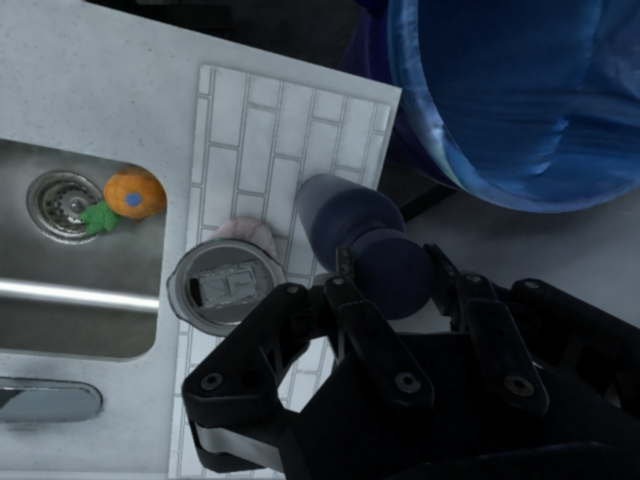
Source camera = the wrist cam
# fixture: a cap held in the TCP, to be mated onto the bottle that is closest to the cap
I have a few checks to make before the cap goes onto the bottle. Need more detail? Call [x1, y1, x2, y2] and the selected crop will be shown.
[310, 190, 460, 340]
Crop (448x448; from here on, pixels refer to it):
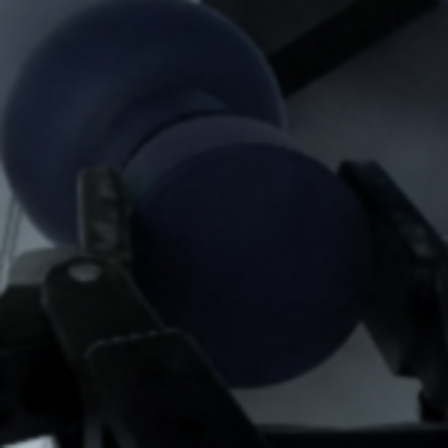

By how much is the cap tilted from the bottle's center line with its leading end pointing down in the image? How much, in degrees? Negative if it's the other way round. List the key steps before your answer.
Leading end at [217, 223]
20 mm back along its center line: [237, 257]
If it were straight, that would be at [256, 263]
The difference has a component of 6.6 px up in the image
At about 5.47 px/mm, that's 6.6 / 5.47 = 1.2 mm
Its rear end leans asin(1.2 / 20) = 3° that way, so its leading end points down in the image
Answer: +3

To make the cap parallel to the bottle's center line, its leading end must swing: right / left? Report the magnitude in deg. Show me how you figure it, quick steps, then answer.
Leading end at [217, 223]
20 mm back along its center line: [237, 257]
If it were straight, that would be at [256, 263]
The difference has a component of 18.9 px left
At about 5.63 px/mm, that's 18.9 / 5.63 = 3.4 mm
Its rear end leans asin(3.4 / 20) = 10° that way, so its leading end points right
Answer: left, 10 degrees

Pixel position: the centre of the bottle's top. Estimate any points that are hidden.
[202, 195]

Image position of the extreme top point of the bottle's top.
[206, 108]

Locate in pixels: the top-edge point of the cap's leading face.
[222, 113]

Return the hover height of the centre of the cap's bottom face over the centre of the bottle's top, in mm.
14.5 mm

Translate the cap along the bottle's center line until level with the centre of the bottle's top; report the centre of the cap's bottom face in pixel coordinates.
[194, 198]

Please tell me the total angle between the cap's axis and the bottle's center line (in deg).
10 degrees

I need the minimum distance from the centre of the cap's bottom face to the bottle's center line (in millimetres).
1.7 mm
